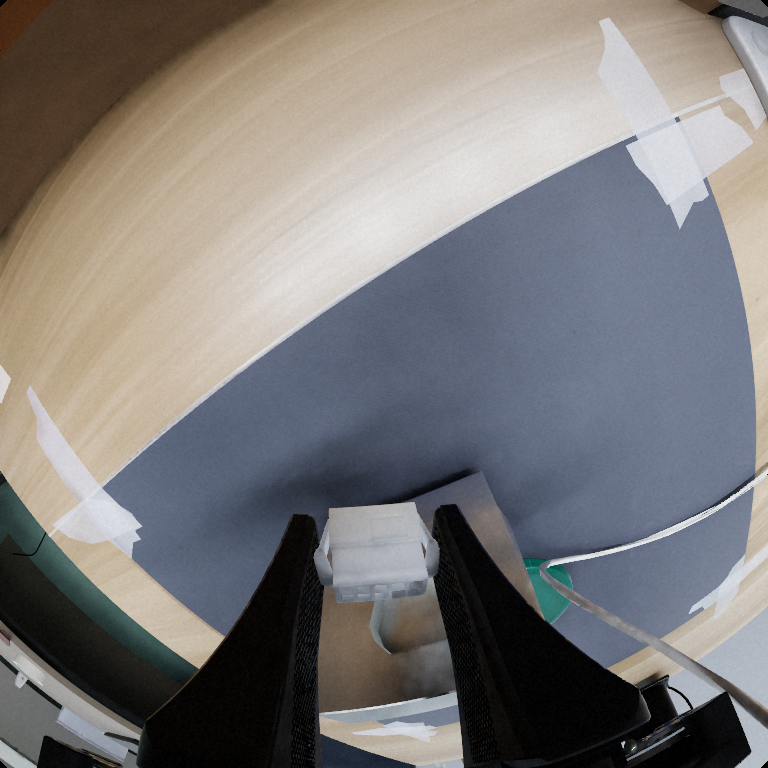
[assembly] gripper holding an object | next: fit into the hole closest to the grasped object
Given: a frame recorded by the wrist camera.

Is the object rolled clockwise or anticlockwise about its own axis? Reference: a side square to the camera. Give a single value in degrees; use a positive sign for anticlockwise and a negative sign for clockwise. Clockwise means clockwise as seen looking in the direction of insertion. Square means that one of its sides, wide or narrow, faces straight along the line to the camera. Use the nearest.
4

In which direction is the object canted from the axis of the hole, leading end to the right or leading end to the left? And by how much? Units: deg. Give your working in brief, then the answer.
Leading end at [376, 563]
10 mm back along its center line: [376, 544]
If it were straight, that would be at [360, 546]
The difference has a component of 14.8 px to the right
At about 3.64 px/mm, that's 14.8 / 3.64 = 4.1 mm
Its rear end leans asin(4.1 / 10) = 24° that way, so its leading end points to the left
=> Left, 24°

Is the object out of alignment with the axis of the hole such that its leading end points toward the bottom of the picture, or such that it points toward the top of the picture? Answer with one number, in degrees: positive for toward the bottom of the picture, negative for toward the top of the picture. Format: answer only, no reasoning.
0
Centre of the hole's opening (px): [419, 607]
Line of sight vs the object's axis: 31°
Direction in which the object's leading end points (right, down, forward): [0.00, 0.85, 0.52]
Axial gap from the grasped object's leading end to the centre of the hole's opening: 34.4 mm
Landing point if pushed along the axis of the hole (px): [419, 607]
